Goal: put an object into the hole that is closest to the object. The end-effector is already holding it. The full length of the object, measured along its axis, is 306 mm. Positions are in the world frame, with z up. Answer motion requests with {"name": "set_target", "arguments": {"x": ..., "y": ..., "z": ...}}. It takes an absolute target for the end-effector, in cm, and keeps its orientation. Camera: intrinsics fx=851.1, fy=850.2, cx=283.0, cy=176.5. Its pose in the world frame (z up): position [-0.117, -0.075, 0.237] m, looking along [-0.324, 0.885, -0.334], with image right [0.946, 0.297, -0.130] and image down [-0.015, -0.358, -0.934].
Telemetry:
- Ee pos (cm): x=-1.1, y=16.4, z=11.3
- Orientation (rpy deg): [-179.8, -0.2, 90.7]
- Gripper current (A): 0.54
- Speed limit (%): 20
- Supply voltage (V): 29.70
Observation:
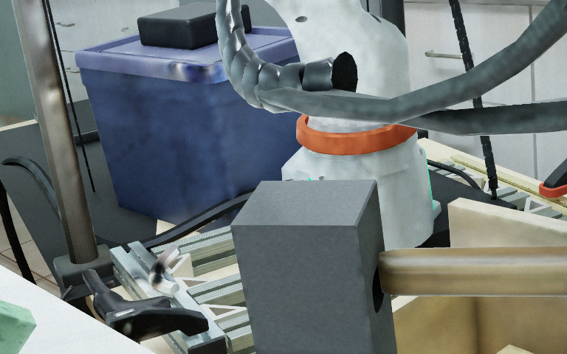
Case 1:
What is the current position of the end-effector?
x=-1.1, y=16.4, z=11.3
